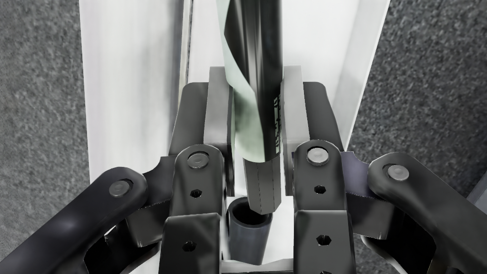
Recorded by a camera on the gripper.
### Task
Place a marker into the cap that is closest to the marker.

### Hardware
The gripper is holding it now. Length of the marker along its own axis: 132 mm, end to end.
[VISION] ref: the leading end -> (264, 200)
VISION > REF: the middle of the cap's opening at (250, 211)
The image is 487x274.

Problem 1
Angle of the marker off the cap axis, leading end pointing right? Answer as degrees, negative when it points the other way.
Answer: 9
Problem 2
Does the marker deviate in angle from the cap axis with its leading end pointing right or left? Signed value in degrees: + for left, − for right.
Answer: -9
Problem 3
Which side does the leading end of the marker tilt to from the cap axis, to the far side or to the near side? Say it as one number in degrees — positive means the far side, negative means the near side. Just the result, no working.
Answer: 17
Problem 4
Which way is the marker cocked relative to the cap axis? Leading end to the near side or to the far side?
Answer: far side
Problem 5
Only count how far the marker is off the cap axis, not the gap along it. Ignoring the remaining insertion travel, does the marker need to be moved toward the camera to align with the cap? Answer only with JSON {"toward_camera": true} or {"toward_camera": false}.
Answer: {"toward_camera": true}
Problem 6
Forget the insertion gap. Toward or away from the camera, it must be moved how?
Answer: Toward the camera
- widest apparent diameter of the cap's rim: 37 px
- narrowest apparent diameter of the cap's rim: 25 px
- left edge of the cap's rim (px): (232, 208)
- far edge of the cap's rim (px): (253, 199)
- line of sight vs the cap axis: 47 degrees
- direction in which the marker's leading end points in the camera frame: [0.07, 0.64, 0.77]
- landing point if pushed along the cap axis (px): (262, 212)
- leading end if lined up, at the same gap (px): (252, 199)
